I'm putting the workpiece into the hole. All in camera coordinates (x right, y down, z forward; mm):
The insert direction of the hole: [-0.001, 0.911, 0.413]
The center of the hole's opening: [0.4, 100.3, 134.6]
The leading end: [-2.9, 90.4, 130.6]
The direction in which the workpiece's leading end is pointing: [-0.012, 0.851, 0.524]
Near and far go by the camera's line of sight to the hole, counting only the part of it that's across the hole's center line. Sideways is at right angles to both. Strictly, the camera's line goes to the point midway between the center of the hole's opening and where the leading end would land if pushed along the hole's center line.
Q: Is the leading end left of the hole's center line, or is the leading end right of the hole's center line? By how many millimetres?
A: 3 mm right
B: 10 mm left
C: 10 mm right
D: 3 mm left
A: D
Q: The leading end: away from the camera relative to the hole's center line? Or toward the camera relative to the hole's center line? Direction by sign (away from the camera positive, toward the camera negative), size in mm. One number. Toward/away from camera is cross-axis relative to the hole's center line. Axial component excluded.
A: 1
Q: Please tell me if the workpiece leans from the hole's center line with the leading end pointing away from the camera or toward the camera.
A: Away
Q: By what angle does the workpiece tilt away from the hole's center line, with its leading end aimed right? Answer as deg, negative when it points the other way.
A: -1
